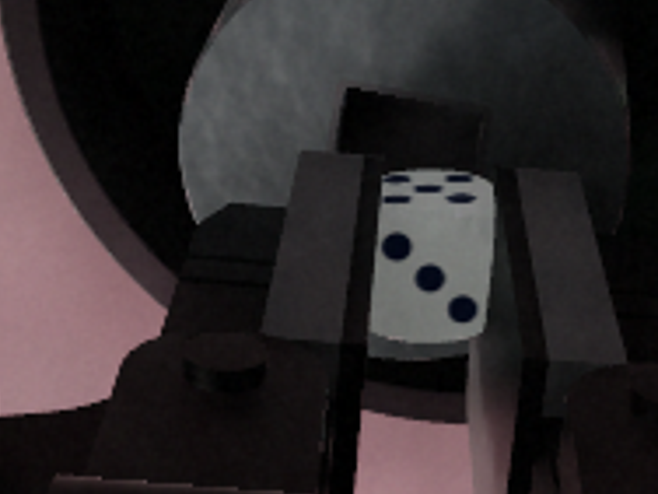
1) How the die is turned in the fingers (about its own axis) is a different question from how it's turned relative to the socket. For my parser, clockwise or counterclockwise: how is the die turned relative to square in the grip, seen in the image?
counterclockwise

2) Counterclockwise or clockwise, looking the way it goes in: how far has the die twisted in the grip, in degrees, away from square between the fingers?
counterclockwise, 6 degrees

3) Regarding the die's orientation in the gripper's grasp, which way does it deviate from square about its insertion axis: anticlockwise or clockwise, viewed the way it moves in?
Anticlockwise

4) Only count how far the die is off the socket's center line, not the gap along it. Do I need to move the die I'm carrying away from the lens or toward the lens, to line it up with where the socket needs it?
I need to move it toward the lens.

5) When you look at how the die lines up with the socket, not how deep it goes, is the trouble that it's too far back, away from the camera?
Yes

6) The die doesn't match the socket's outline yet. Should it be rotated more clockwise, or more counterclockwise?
It should be rotated more clockwise.

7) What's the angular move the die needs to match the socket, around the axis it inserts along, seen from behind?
11 degrees clockwise

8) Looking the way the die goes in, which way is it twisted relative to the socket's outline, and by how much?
Counterclockwise, 11°

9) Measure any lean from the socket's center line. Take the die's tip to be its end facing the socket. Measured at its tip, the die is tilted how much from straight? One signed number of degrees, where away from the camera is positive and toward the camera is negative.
+7°

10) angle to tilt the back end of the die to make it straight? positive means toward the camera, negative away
-7°

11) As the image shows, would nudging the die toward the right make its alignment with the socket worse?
Yes

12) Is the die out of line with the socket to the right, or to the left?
right

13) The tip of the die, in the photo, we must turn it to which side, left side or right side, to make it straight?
right

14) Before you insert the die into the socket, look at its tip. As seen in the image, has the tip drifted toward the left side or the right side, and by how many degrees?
The left side, 3 degrees
